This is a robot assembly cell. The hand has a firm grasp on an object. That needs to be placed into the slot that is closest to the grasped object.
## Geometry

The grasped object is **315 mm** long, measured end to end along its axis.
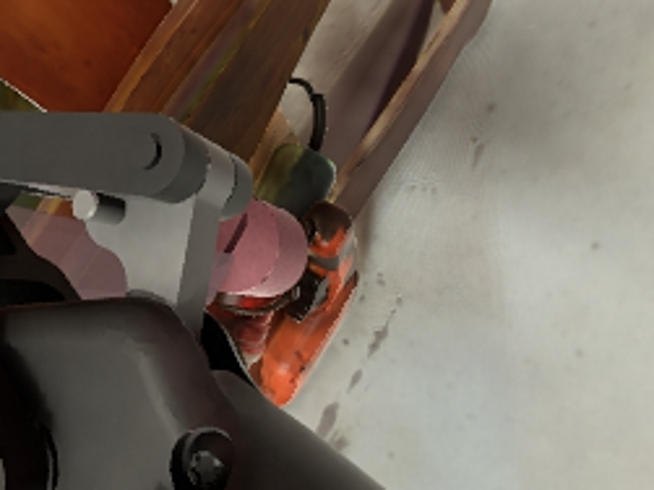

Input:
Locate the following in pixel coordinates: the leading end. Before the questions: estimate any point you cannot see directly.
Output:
(222, 280)
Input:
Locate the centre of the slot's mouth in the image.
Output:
(233, 242)
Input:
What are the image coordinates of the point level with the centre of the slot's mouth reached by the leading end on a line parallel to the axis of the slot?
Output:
(222, 281)
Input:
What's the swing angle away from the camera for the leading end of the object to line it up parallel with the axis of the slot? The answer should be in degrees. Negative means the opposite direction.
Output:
-1
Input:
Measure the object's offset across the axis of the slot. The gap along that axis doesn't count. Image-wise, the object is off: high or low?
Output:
Low
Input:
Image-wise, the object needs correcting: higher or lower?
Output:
Higher
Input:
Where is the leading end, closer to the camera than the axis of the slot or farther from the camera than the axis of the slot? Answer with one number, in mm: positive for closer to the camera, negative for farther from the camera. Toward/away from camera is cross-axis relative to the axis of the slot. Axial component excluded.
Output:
-3
